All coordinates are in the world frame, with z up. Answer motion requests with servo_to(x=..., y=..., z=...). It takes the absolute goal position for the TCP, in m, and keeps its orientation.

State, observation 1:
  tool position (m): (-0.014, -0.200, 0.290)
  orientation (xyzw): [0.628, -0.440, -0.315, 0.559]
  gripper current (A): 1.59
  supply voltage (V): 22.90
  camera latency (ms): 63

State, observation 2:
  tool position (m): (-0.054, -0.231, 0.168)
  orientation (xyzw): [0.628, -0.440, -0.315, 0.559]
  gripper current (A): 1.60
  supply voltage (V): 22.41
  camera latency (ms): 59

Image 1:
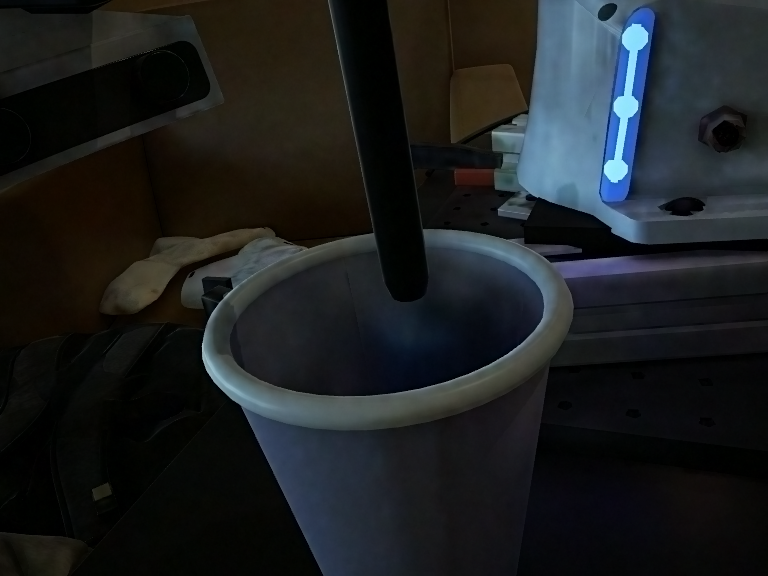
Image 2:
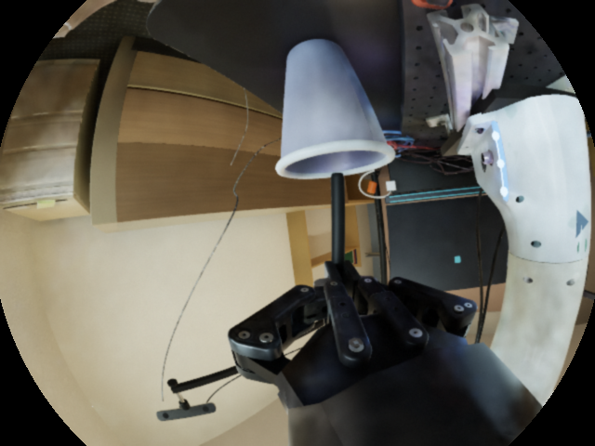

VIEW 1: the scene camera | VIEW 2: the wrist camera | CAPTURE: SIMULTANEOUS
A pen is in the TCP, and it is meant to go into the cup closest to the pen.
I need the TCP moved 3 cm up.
servo_to(x=-0.054, y=-0.231, z=0.198)
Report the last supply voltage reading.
22.41 V
